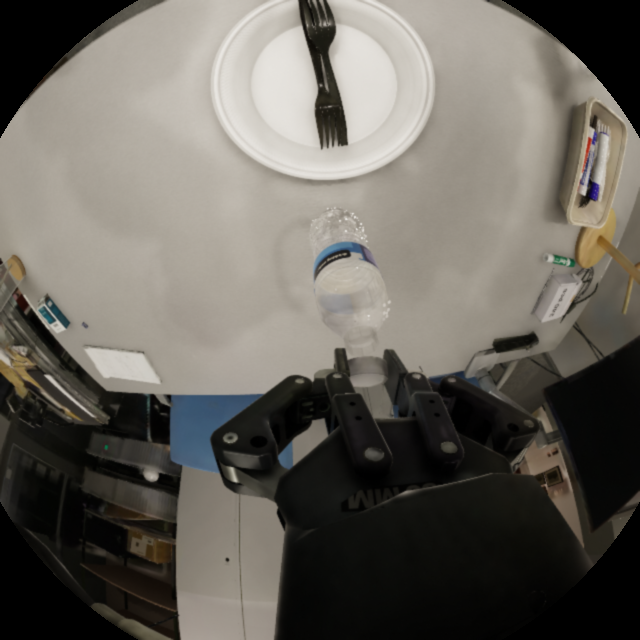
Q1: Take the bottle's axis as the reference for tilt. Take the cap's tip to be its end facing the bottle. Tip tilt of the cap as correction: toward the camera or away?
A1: As correction, the tip should be tilted 12° away from the camera.
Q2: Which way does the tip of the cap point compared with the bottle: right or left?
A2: Right
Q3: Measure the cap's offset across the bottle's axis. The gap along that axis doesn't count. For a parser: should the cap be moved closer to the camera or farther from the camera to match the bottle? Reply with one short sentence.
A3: It should be moved farther from the camera.
